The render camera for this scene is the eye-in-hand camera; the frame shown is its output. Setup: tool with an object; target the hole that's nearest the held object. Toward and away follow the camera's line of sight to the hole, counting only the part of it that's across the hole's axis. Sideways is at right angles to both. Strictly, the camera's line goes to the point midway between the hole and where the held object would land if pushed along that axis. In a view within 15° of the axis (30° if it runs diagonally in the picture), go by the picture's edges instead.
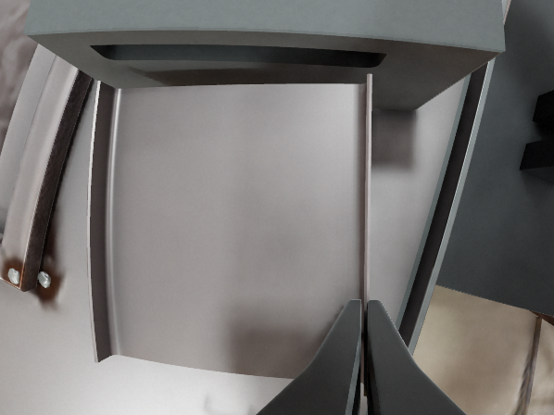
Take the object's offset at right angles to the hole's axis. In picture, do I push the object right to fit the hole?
Yes
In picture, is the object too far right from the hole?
No
